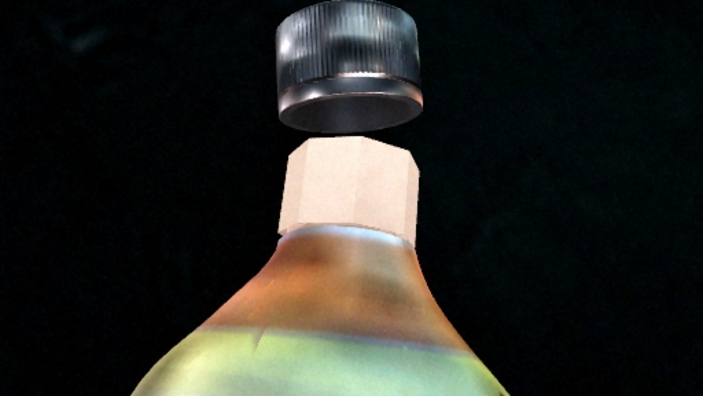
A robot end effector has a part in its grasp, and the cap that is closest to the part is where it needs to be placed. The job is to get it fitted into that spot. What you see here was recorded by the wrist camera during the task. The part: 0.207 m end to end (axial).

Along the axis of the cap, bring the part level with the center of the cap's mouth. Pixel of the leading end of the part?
x=350, y=100
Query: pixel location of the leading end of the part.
x=354, y=162
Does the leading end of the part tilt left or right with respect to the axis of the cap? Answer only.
right
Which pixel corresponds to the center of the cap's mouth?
x=351, y=115
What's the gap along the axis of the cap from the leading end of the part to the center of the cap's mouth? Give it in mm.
12.4 mm
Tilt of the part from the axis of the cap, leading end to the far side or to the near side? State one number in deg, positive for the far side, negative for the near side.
12
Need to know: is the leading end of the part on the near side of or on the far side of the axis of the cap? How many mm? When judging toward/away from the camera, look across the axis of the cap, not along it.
near side, 10.9 mm
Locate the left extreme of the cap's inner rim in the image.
x=289, y=118
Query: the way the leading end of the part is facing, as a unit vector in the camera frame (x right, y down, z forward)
[0.10, -0.95, 0.30]
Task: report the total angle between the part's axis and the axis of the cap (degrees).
15°
